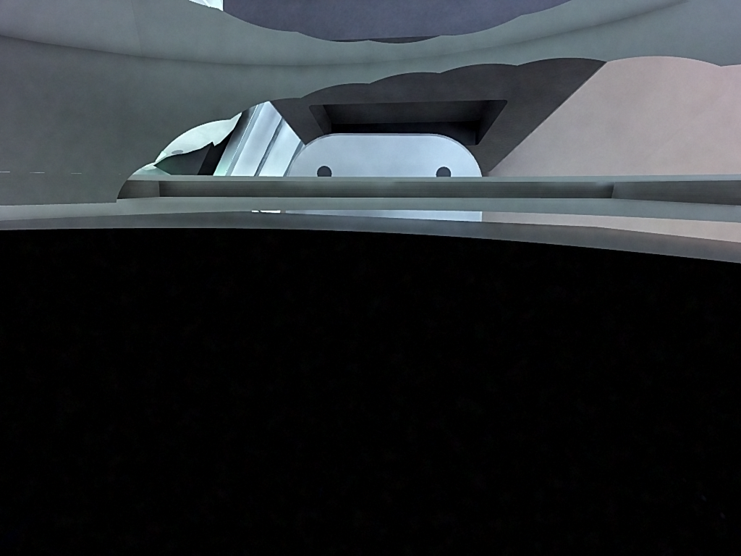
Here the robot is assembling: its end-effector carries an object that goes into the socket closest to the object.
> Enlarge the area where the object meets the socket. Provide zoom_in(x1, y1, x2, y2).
zoom_in(130, 0, 590, 460)
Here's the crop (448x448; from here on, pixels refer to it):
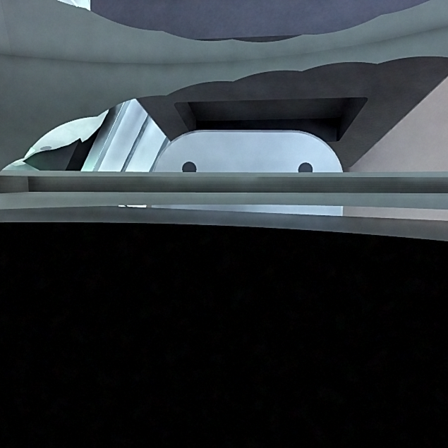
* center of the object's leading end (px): (247, 143)
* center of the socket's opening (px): (267, 124)
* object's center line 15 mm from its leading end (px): (246, 178)
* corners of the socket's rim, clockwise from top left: (172, 102), (370, 96), (338, 141), (196, 144)
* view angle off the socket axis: 69 degrees
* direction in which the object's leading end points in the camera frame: [0.01, -0.99, -0.13]
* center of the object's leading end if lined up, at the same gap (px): (267, 143)
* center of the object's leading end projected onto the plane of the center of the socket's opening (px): (247, 125)
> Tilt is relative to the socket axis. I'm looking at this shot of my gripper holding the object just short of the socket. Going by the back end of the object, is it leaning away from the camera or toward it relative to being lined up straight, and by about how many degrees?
Away from the camera, 4°
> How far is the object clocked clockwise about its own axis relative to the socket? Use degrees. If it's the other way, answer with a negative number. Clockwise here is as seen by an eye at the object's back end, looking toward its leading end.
+3
